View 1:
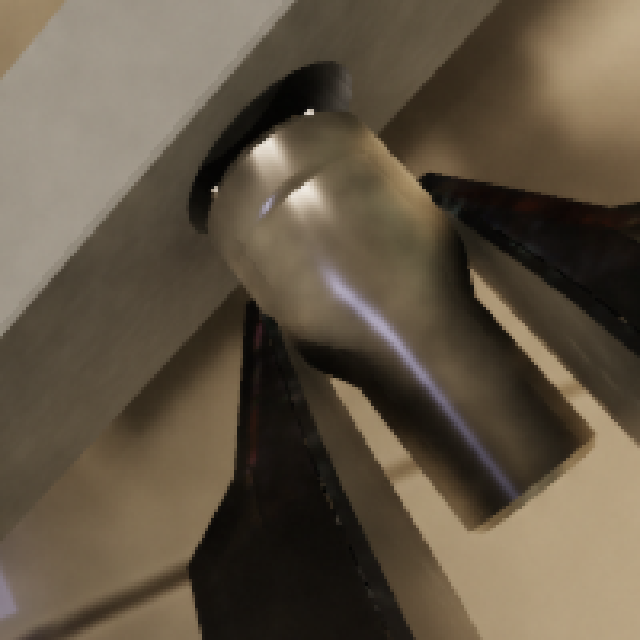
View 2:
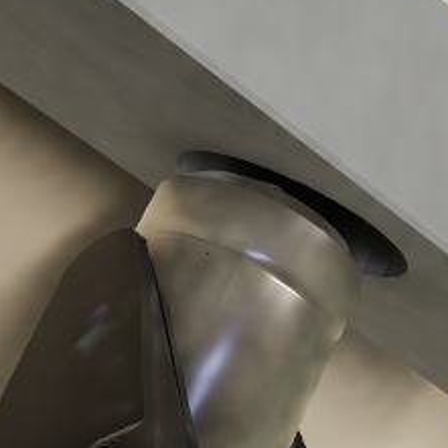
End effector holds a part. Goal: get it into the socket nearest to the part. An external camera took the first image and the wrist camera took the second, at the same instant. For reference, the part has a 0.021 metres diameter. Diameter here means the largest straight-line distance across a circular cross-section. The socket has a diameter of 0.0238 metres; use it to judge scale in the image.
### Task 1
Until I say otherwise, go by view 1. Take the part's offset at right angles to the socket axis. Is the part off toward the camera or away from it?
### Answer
away
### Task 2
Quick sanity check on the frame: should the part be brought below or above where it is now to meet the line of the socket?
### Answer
Above
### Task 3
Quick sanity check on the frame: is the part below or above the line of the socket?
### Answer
Below
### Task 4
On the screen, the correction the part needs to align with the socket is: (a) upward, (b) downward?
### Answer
(a) upward
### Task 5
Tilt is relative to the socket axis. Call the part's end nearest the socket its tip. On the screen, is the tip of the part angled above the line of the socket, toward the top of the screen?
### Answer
Yes
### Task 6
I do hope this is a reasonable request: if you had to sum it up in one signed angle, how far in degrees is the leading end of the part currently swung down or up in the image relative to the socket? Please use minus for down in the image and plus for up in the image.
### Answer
+6°
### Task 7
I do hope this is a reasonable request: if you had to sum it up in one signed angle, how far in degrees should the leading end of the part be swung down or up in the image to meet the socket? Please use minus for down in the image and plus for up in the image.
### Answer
-6°
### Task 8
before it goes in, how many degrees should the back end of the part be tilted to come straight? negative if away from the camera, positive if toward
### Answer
-7°
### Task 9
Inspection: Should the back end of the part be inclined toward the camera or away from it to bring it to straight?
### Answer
The back end should be inclined 7° away from the camera.
